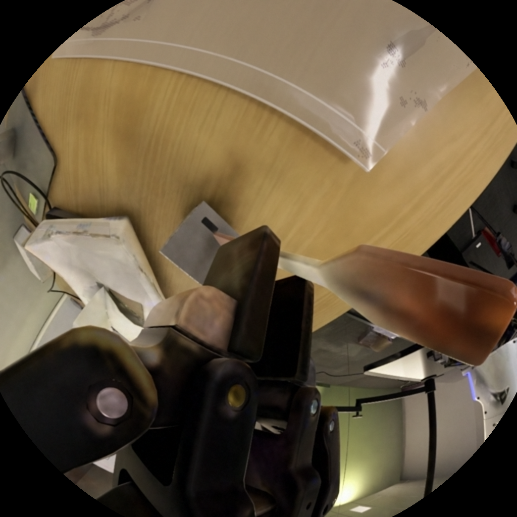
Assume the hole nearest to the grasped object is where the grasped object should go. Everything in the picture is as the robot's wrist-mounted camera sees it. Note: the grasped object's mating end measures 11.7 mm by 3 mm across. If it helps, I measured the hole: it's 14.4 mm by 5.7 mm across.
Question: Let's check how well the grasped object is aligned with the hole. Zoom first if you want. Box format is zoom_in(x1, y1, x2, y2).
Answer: zoom_in(160, 220, 260, 320)
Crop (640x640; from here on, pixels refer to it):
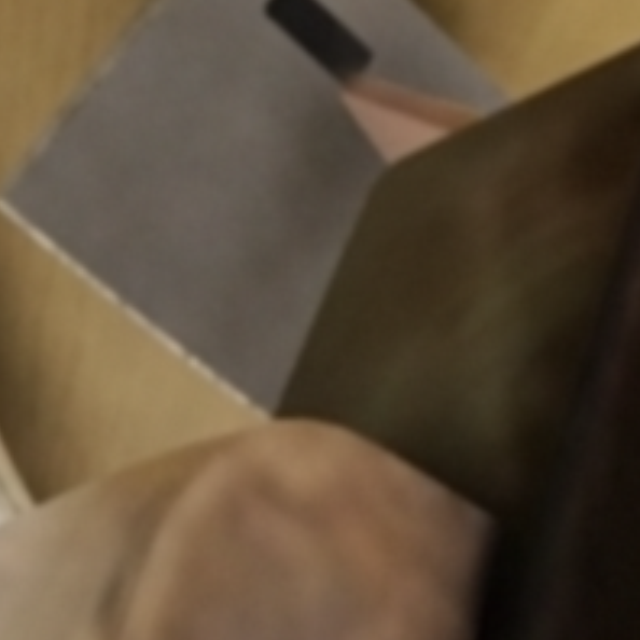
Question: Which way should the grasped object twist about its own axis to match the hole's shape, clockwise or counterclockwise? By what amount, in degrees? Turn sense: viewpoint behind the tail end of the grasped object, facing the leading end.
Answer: Counterclockwise, 11 degrees
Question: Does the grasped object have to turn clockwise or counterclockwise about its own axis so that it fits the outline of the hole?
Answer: Counterclockwise
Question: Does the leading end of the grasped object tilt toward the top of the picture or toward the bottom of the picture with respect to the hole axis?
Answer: Up
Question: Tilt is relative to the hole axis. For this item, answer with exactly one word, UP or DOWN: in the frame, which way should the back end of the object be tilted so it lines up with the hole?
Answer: UP
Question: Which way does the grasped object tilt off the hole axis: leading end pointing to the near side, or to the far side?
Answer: Far side
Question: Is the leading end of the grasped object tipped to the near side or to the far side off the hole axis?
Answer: Far side
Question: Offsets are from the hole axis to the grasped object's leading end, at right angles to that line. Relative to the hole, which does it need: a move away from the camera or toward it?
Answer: toward
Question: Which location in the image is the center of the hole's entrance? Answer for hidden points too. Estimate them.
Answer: [319, 32]
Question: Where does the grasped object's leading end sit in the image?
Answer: [372, 120]
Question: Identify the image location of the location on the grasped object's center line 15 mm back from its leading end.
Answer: [411, 133]
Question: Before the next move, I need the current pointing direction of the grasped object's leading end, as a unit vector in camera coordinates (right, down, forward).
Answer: [-0.45, -0.18, 0.88]
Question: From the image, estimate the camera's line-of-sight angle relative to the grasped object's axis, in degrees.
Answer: 16 degrees
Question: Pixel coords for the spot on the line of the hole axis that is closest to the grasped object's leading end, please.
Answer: [340, 24]
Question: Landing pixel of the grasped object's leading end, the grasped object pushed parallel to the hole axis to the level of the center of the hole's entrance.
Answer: [349, 123]
